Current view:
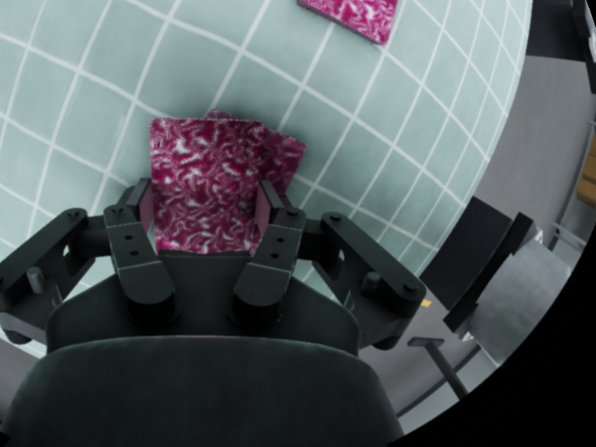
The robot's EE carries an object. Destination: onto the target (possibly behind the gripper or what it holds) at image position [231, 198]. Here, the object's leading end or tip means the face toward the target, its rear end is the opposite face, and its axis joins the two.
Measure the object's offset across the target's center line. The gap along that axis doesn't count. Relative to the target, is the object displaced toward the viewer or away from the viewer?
Toward the viewer

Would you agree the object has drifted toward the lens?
Yes

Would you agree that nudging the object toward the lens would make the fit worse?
Yes

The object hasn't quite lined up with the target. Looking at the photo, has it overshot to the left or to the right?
It has overshot to the left.

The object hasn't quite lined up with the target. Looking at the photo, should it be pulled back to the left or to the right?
It should be pulled back to the right.

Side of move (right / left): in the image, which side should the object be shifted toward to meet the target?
Right

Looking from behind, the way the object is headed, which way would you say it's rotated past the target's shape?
Counterclockwise.
